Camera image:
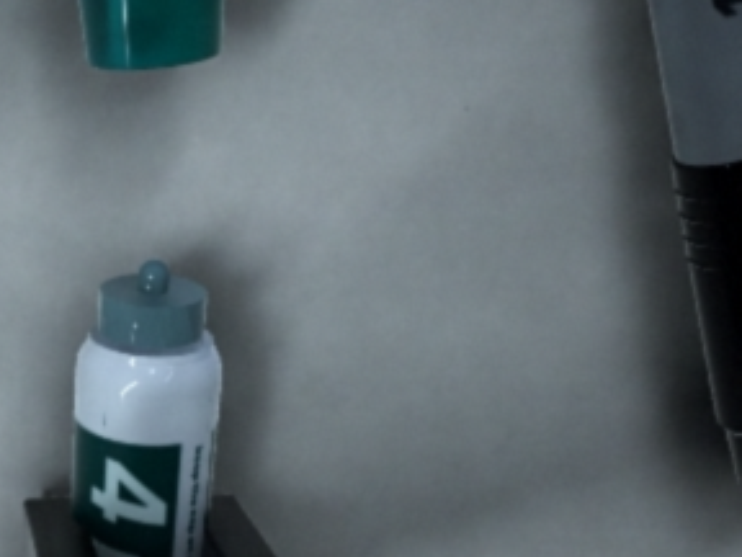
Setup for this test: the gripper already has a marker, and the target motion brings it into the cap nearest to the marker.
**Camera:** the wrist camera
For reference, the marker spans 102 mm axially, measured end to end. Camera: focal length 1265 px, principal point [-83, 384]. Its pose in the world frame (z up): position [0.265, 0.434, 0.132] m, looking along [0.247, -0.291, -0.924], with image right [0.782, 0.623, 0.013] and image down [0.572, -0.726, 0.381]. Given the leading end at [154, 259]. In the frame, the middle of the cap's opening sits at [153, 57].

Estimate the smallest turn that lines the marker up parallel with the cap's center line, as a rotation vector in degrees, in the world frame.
[0, 0, 6]
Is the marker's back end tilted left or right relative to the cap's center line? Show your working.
Leading end at [154, 259]
30 mm back along its center line: [140, 487]
If it were straight, that would be at [165, 486]
The difference has a component of 25.2 px left
At about 8.04 px/mm, that's 25.2 / 8.04 = 3.1 mm
Its back end leans asin(3.1 / 30) = 6° that way, so its leading end points right
=> Left
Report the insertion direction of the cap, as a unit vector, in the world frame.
[-0.71, 0.70, 0.00]
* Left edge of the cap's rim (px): [93, 63]
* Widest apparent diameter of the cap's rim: 121 px
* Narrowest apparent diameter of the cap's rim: 19 px
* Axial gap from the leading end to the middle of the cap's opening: 23.0 mm
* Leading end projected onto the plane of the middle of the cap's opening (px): [145, 60]
